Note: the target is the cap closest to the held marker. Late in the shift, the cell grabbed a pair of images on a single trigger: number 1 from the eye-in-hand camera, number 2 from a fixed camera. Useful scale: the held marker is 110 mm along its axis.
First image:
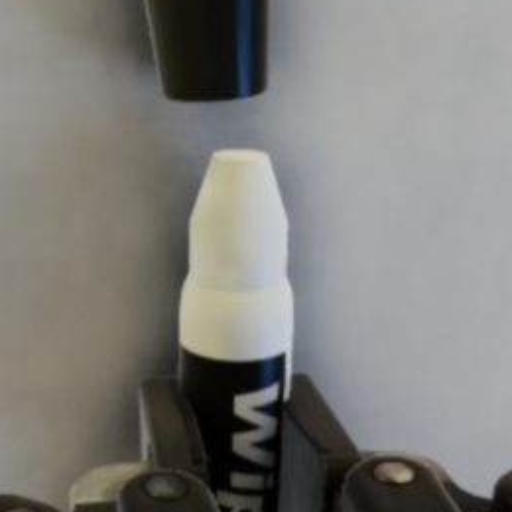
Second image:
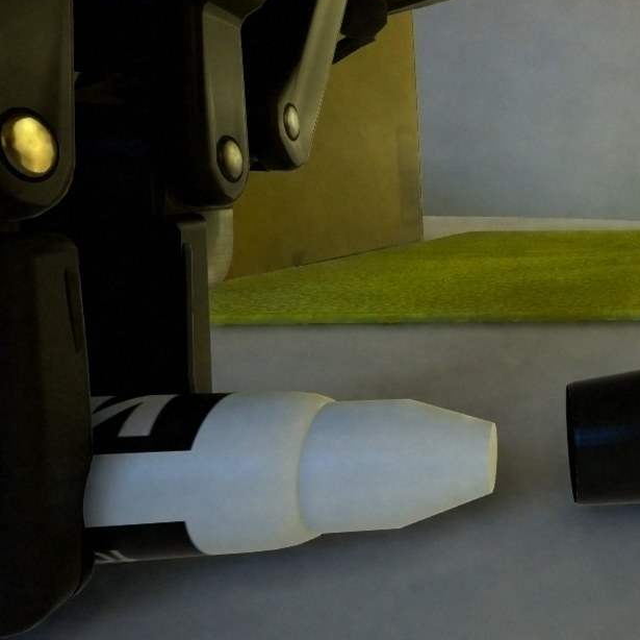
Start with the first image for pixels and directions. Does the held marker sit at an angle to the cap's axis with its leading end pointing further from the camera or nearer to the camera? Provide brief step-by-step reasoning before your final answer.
Leading end at (240, 154)
50 mm back along its center line: (230, 462)
If it were straight, that would be at (255, 454)
The difference has a component of 8.0 px nearer to the camera
At about 3.2 px/mm, that's 8.0 / 3.2 = 2.5 mm
Its rear end leans asin(2.5 / 50) = 3° that way, so its leading end points further from the camera
Final answer: further
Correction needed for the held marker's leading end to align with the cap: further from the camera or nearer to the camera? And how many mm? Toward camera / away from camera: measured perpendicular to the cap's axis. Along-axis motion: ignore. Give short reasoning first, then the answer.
The first image: leading end at (240, 154), cap at (214, 89)
The second image: leading end at (493, 457), cap at (573, 442)
Let g be the gap along the axis, d the offset away from the first image's camera, and s the offset to the right in the first image
s ≈ 3.0 mm
In the first image it looks 9.7 mm out along the axis: 0.98 g - 0.18 d = 9.7
In the second image it looks 0.6 mm across the axis (down is positive): 0.97 d + 0.25 s = 0.6
Solving: g = 9.9 mm, d = -0.2 mm
Final answer: further, 0.2 mm
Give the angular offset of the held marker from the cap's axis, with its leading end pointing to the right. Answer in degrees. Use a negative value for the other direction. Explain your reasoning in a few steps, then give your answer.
Leading end at (240, 154)
50 mm back along its center line: (230, 462)
If it were straight, that would be at (255, 454)
The difference has a component of 25.5 px to the left
At about 6.15 px/mm, that's 25.5 / 6.15 = 4.1 mm
Its rear end leans asin(4.1 / 50) = 5° that way, so its leading end points to the right
Final answer: 5
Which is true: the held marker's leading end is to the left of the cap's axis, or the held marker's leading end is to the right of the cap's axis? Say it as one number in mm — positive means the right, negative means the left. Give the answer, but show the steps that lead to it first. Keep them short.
Leading end at (240, 154), cap at (214, 89)
Gap along the axis ≈ 9.8 mm
Pushed straight in, it lands at (236, 88)
Its miss has a component of 21.2 px to the right
Scale that way ≈ 7.05 px/mm
Offset = 21.2 / 7.05 = 3.0 mm
Final answer: 3.0
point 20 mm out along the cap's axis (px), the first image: (224, 222)
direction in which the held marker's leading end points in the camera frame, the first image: [-0.01, -0.93, -0.36]
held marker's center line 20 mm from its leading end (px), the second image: (313, 466)
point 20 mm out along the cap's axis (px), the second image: (406, 462)
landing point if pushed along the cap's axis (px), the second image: (575, 447)
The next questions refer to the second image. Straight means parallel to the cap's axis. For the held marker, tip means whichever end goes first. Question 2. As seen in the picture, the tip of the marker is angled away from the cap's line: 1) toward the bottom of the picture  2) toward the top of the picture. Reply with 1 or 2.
1
